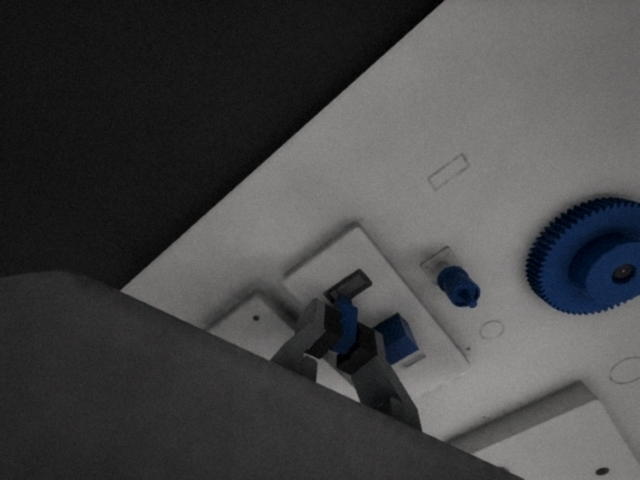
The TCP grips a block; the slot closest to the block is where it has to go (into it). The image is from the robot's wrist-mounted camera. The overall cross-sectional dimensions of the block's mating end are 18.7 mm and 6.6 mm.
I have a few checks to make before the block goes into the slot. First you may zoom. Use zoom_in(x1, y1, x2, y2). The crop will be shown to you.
zoom_in(270, 260, 380, 370)
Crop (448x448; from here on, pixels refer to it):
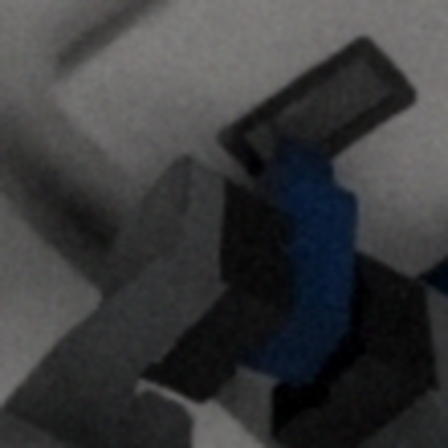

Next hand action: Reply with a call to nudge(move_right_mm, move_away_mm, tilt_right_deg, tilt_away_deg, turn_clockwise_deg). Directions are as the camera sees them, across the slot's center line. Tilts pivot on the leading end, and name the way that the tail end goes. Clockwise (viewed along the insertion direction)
nudge(6.7, -9.4, -1, 0, 26)

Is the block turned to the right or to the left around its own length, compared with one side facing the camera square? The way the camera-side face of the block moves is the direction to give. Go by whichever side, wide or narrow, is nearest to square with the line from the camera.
Right

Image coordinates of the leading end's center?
[274, 197]

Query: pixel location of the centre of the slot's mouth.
[317, 117]

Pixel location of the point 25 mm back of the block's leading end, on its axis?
[290, 335]

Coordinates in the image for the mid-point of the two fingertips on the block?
[284, 249]

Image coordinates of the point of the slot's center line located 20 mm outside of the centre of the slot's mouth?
[332, 213]

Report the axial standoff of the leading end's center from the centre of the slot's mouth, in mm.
3.1 mm

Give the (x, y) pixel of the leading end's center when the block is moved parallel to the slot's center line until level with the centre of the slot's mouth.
[273, 183]

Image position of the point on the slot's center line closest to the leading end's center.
[319, 130]

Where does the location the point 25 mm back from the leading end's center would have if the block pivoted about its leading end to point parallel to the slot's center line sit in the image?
[286, 335]

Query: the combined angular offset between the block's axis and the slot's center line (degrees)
1°
